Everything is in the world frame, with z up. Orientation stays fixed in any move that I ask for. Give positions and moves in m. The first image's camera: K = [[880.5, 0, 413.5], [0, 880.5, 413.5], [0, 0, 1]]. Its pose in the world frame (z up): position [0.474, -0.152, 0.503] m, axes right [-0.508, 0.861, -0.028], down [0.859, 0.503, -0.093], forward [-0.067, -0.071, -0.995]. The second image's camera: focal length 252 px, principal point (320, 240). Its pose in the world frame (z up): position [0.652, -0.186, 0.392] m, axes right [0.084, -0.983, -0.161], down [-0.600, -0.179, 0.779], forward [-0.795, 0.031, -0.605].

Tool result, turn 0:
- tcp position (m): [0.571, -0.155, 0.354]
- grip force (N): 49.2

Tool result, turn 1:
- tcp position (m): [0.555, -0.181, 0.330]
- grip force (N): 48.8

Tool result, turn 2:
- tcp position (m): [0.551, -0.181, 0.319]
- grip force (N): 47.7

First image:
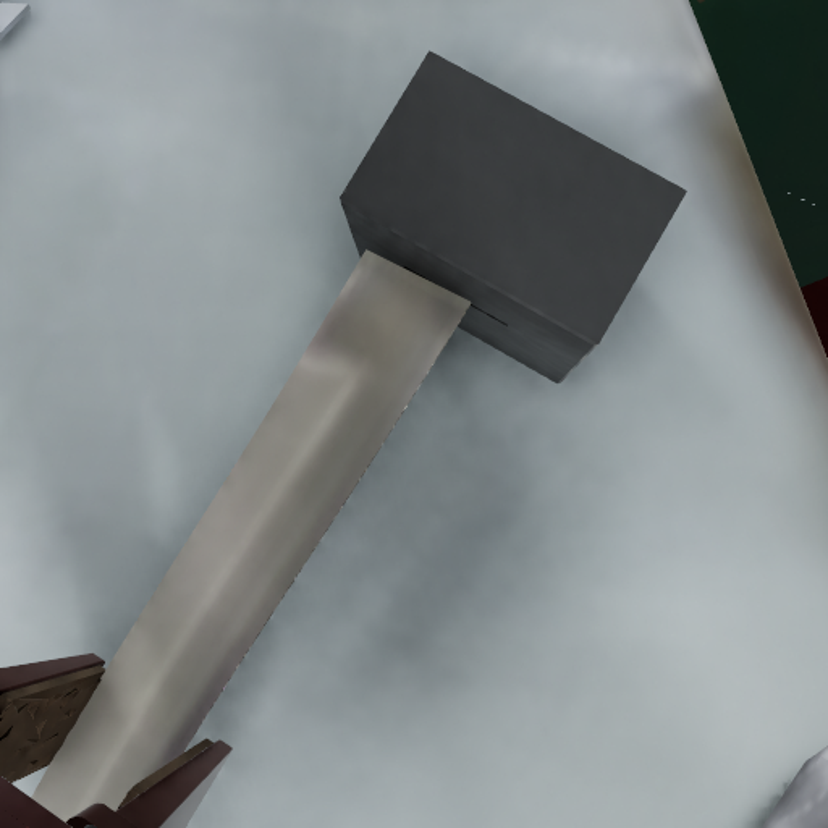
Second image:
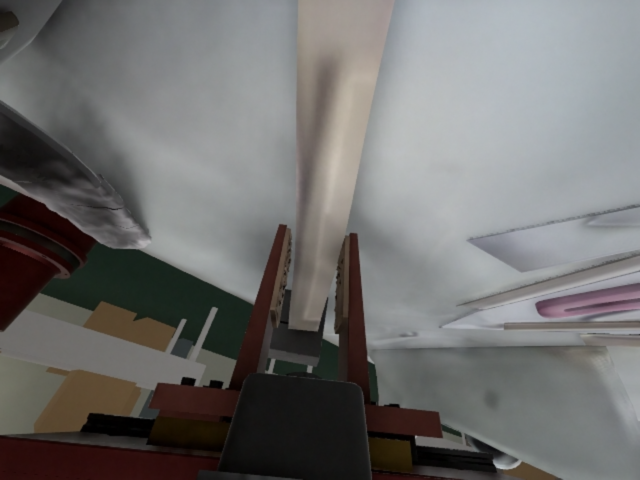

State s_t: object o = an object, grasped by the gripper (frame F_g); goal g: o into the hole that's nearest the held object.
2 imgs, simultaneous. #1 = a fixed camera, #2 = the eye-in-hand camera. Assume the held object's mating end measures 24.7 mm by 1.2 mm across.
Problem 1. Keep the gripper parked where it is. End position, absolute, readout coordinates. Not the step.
[0.551, -0.181, 0.319]

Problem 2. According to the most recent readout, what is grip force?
47.7 N
